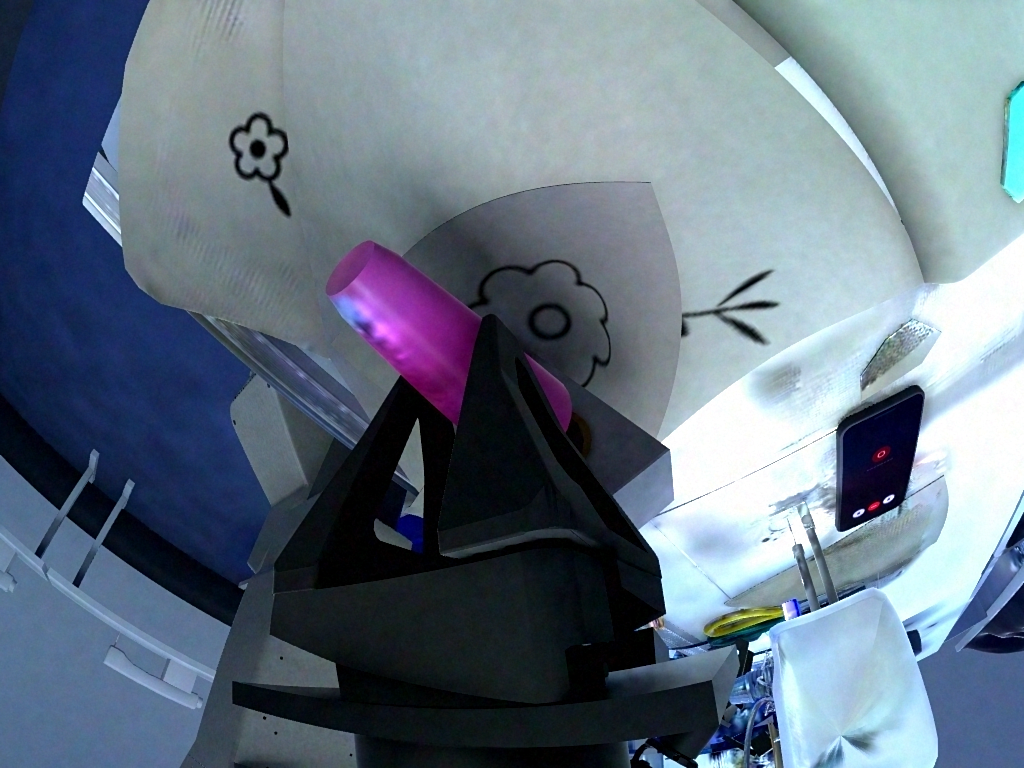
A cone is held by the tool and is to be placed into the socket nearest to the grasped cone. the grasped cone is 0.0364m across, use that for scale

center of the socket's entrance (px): [535, 446]
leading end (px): [525, 418]
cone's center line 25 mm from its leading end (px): [486, 385]
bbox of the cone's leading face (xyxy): [483, 374, 571, 467]
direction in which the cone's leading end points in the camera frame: [0.52, 0.48, 0.70]
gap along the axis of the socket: 18.0 mm
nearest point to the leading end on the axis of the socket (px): [521, 414]
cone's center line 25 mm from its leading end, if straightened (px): [503, 365]
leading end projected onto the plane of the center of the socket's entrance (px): [539, 451]

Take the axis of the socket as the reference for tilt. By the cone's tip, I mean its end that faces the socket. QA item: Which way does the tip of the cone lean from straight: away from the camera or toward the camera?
The tip leans 11° away from the camera.

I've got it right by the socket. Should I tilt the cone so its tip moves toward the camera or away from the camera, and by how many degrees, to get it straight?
Tip toward the camera, 11°

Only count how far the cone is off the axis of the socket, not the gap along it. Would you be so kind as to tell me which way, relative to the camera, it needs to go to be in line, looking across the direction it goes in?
Away from the camera

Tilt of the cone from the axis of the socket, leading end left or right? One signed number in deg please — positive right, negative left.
17

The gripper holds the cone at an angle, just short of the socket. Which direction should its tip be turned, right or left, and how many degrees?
Left, 17 degrees
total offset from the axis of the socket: 3.1 mm
